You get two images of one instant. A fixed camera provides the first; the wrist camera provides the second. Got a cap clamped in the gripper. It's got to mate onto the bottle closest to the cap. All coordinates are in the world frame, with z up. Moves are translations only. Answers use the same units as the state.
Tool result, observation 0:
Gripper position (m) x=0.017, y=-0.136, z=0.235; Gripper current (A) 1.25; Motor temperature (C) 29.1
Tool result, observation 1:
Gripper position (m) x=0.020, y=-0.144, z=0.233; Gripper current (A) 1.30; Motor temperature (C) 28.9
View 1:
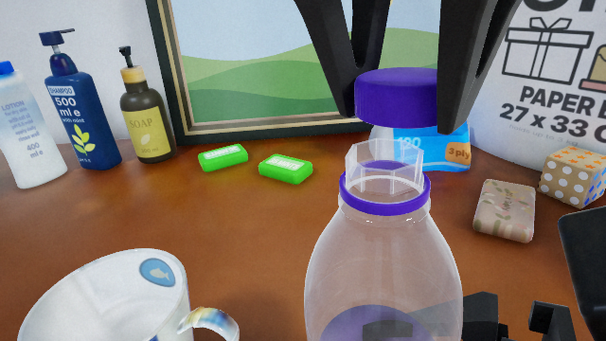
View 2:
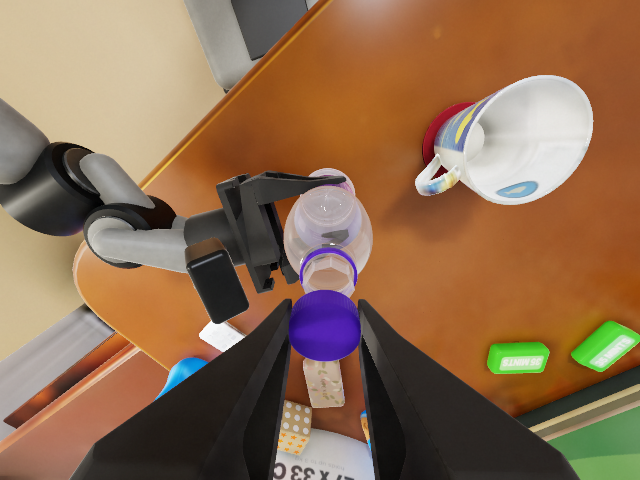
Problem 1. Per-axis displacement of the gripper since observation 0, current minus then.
x=0.003, y=-0.008, z=-0.002
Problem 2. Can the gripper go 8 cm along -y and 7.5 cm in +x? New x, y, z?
x=0.095, y=-0.224, z=0.233
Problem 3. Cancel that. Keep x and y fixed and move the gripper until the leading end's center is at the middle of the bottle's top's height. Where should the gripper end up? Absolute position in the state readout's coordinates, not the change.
x=0.020, y=-0.144, z=0.222
